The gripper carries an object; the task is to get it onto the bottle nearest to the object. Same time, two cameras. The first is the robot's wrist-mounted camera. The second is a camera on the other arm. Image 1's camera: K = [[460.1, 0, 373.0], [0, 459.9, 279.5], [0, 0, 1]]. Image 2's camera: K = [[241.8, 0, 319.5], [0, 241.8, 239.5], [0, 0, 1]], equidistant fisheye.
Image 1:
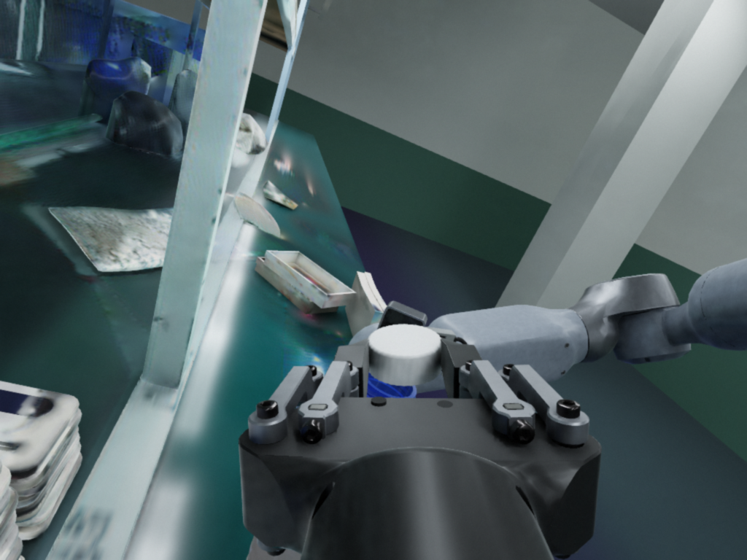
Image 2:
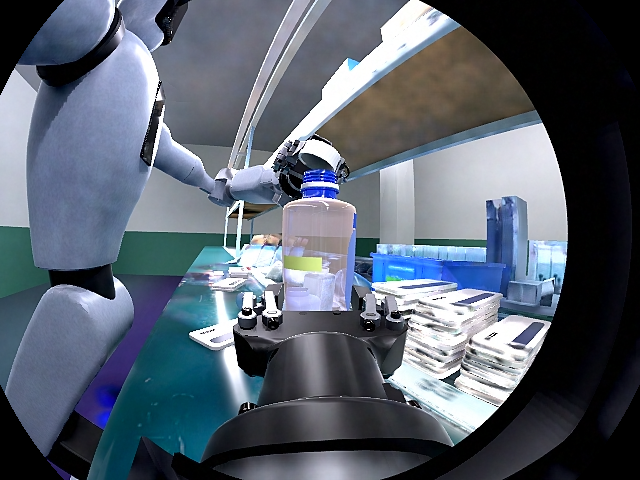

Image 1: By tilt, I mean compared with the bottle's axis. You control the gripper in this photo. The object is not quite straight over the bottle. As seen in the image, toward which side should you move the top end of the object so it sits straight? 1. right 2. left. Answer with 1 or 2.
1

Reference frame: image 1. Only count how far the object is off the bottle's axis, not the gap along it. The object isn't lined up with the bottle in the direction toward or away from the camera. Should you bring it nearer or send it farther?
Nearer

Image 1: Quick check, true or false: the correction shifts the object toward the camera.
True

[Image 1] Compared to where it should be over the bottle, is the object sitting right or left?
right
